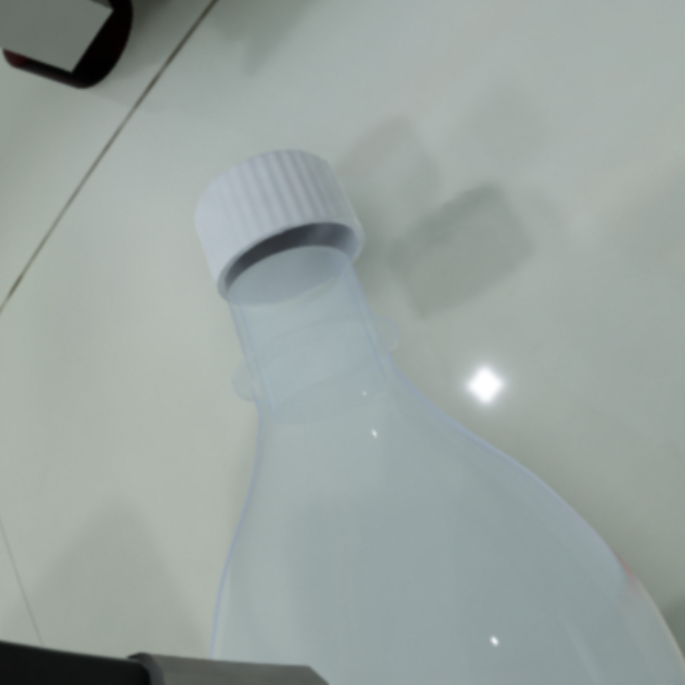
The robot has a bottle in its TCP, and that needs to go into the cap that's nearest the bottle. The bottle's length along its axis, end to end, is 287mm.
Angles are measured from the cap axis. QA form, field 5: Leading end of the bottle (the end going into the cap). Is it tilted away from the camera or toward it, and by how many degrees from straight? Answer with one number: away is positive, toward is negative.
3.0°
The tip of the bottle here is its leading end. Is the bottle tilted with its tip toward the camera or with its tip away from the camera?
It's tilted 3.0° with its tip away from the camera.
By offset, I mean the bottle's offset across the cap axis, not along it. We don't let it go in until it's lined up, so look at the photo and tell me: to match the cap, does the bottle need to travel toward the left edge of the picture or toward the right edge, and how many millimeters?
Toward the right edge, 1.8 mm
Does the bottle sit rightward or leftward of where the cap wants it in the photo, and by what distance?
Leftward, 1.8 mm
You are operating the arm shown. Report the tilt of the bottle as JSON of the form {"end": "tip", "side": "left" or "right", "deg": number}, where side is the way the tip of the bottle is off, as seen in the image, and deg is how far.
{"end": "tip", "side": "right", "deg": 2.4}
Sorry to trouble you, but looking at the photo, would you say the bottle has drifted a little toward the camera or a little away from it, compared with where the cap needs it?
away
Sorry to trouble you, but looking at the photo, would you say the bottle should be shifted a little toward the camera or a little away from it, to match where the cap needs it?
toward
